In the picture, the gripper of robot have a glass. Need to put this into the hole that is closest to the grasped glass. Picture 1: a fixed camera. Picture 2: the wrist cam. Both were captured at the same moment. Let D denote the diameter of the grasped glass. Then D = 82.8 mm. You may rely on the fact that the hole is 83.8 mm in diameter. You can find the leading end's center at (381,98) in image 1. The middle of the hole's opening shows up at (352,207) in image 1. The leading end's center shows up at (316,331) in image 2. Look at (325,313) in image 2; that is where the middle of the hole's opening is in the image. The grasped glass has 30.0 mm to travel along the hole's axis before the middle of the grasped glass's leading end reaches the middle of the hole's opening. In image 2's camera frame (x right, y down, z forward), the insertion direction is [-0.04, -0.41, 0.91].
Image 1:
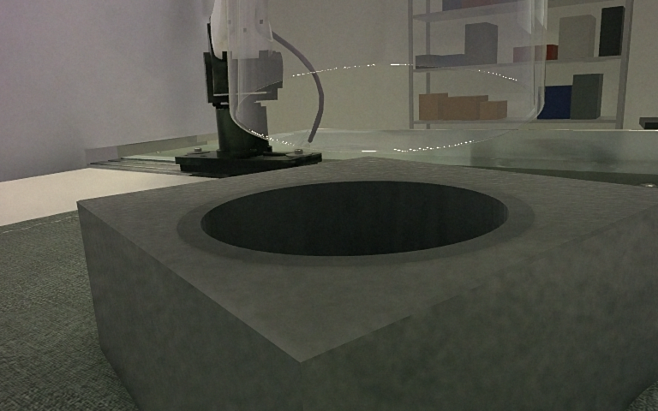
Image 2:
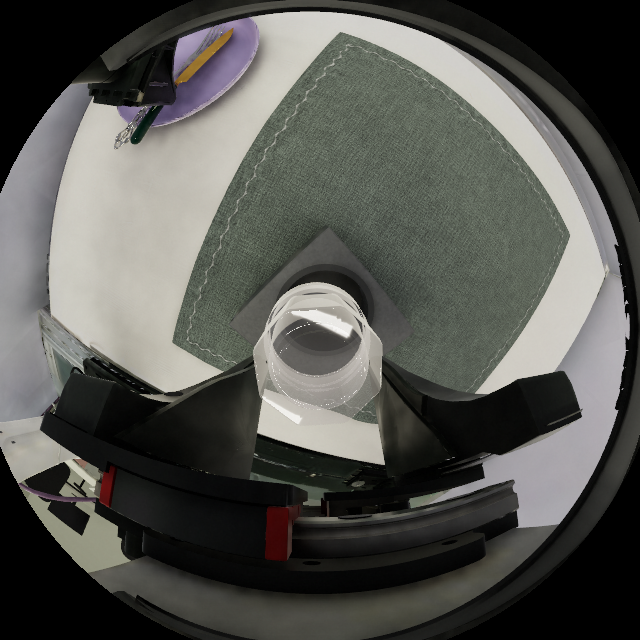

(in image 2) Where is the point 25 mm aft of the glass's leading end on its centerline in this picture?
(316,339)
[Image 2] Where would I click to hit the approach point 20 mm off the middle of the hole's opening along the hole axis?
(326,322)
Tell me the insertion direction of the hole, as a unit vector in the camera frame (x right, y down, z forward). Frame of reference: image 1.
[0.05, 0.97, 0.23]
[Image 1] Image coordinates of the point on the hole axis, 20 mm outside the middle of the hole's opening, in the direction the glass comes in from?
(349,137)
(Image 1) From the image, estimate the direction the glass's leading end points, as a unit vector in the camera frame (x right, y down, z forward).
[0.05, 0.88, 0.46]
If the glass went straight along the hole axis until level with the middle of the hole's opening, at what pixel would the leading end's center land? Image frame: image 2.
(315,317)
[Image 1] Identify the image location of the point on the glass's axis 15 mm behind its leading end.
(381,41)
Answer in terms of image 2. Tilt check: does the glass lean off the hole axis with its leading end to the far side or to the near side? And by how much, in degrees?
Far side, 14.7 deg
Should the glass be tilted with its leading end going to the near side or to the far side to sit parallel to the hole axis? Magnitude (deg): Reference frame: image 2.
Near side, 14.7 deg
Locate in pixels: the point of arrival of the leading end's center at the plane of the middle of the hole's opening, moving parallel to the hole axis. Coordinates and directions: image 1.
(384,204)
